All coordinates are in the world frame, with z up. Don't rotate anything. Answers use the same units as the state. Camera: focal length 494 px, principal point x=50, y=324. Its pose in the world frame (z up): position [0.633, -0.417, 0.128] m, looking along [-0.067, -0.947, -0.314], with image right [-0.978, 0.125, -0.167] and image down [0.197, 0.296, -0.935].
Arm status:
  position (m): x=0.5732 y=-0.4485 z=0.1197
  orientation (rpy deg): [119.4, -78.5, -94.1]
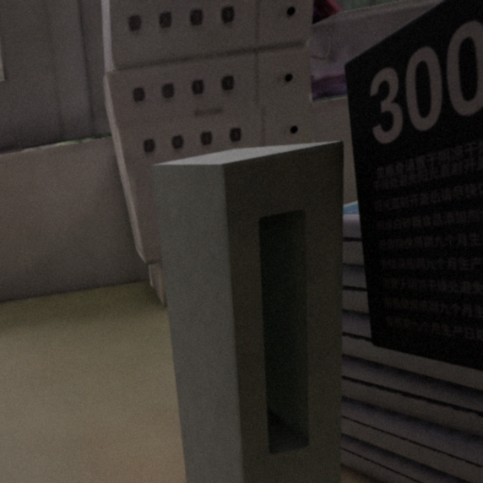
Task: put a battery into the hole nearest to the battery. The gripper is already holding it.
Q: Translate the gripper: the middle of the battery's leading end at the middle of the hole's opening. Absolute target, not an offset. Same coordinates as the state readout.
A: x=0.5856 y=-0.4548 z=0.0954

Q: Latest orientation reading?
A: [119.4, -78.5, -94.1]
